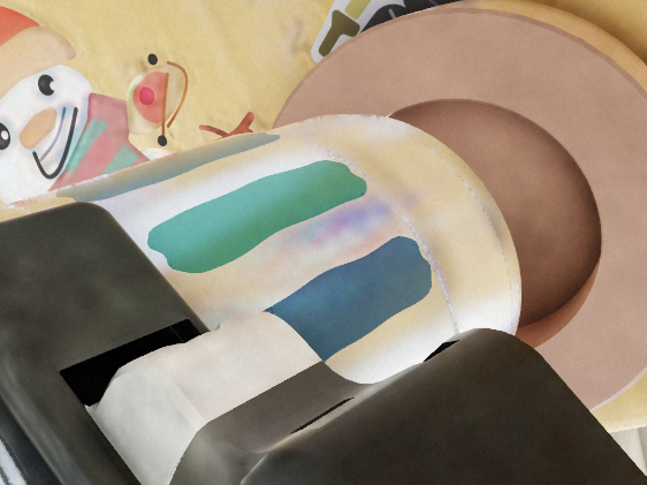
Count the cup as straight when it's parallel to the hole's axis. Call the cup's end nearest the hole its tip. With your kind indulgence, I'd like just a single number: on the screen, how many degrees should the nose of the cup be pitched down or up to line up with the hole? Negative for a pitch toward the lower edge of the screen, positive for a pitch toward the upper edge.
-6°
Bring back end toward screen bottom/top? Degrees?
Toward screen top, 6°
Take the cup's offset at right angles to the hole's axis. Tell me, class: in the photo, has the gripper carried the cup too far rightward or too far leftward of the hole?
It has carried it too far leftward.
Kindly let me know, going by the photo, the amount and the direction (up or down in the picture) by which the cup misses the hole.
Up, 6.4 mm
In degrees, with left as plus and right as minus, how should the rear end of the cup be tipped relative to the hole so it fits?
-18°
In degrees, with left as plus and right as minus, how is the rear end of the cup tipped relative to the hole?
+18°
